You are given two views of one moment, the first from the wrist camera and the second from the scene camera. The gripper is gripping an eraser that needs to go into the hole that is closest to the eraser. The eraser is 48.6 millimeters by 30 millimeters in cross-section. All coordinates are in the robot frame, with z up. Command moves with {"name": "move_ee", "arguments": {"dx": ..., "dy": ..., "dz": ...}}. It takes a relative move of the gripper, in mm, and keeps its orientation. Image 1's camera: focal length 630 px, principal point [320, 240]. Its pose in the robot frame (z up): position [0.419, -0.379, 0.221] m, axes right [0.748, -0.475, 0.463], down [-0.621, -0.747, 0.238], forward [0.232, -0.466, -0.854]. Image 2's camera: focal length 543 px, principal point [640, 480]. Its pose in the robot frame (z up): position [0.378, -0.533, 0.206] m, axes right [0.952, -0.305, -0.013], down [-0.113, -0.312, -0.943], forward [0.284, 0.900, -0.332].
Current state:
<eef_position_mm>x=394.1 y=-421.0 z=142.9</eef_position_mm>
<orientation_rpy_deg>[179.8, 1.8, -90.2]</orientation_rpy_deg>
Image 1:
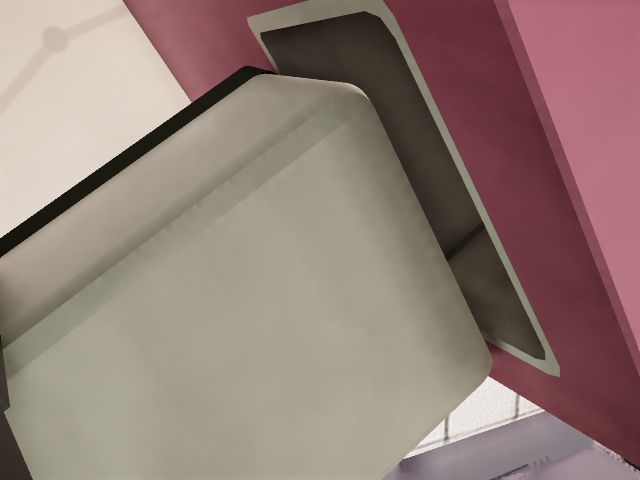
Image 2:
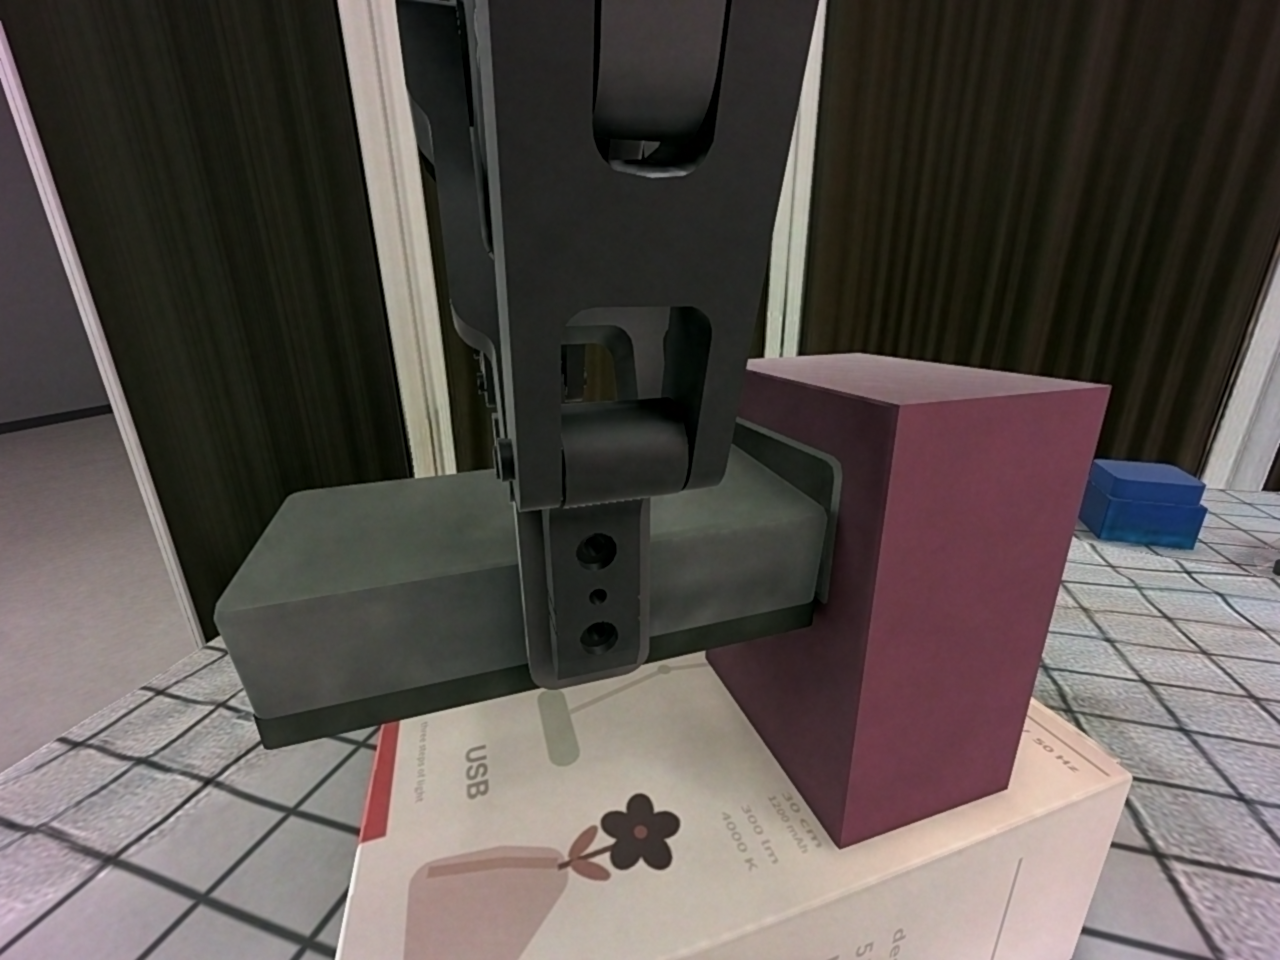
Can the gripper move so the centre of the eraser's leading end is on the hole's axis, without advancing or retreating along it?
{"name": "move_ee", "arguments": {"dx": 0.0, "dy": 3.6, "dz": 6.1}}
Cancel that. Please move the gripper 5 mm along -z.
{"name": "move_ee", "arguments": {"dx": 0.0, "dy": 0.0, "dz": -5.0}}
